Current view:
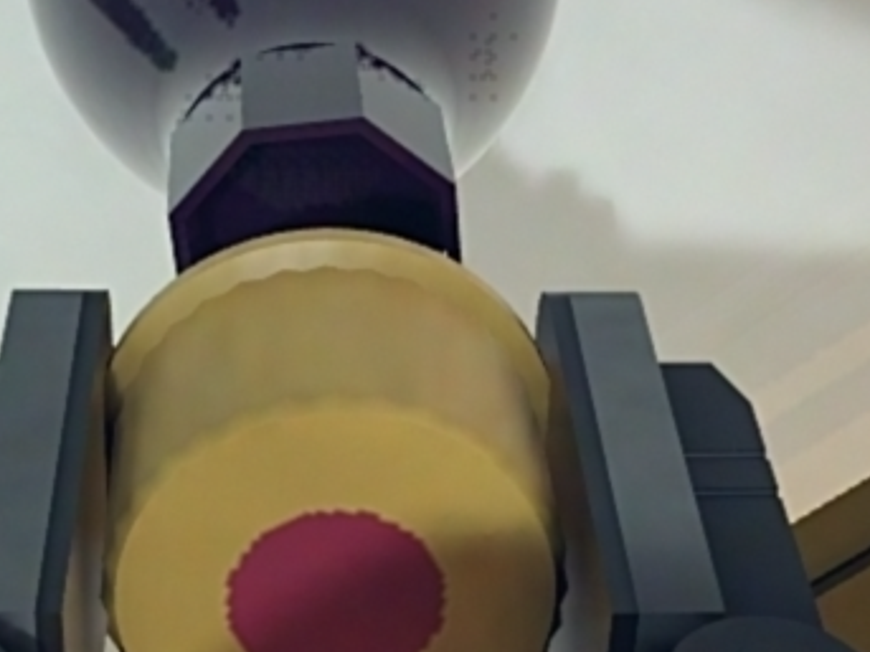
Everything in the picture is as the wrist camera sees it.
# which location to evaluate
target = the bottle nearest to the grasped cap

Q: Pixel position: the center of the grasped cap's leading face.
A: (325, 436)

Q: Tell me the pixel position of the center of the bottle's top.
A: (317, 254)

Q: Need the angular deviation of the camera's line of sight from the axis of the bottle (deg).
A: 28°

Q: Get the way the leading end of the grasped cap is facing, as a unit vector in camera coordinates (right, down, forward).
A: [-0.04, -0.50, 0.87]

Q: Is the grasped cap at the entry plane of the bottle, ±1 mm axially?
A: No

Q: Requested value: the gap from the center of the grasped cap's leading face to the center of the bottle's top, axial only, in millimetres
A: 32.9 mm

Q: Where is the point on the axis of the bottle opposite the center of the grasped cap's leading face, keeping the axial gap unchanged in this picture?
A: (330, 465)

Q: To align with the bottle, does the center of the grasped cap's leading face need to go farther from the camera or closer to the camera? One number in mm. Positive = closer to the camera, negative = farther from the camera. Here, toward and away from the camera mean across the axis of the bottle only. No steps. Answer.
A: -2.5

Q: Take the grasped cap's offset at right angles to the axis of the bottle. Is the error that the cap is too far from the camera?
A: No
